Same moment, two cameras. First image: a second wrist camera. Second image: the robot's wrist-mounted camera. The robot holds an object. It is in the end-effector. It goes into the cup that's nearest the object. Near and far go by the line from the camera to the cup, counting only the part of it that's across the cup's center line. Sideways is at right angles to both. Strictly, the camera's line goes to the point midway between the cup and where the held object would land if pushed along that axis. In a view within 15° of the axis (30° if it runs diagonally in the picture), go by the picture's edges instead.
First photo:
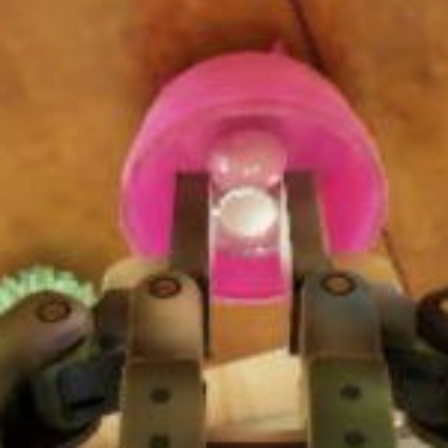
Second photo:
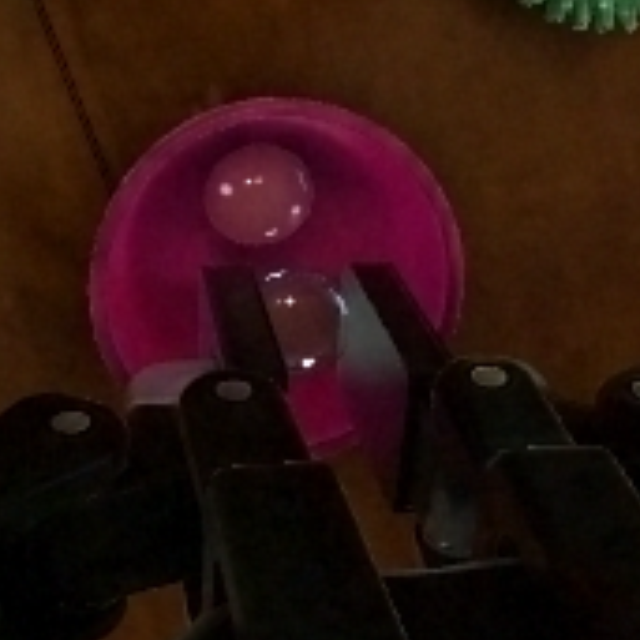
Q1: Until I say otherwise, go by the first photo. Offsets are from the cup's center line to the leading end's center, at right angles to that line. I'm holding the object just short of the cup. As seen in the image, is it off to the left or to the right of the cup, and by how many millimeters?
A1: To the left, 1.1 mm

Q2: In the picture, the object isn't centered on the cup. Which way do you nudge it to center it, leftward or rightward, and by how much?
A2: Rightward, 1.1 mm

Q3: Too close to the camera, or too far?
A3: Too close.

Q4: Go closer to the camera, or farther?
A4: Farther.

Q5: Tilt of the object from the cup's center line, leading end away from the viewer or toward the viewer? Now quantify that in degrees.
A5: 12° away
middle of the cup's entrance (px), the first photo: (253, 215)
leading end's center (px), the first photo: (248, 213)
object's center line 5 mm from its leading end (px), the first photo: (248, 224)
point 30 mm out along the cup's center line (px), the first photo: (262, 317)
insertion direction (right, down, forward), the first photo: [-0.02, -0.70, 0.72]
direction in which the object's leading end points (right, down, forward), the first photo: [0.03, -0.53, 0.84]
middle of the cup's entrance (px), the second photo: (281, 292)
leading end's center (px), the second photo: (290, 313)
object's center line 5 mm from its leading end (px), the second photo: (296, 330)
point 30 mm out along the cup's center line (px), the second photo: (310, 354)
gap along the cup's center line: 2.3 mm
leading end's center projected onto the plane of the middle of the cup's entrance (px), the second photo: (288, 309)
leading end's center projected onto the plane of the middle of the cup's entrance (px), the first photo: (248, 205)
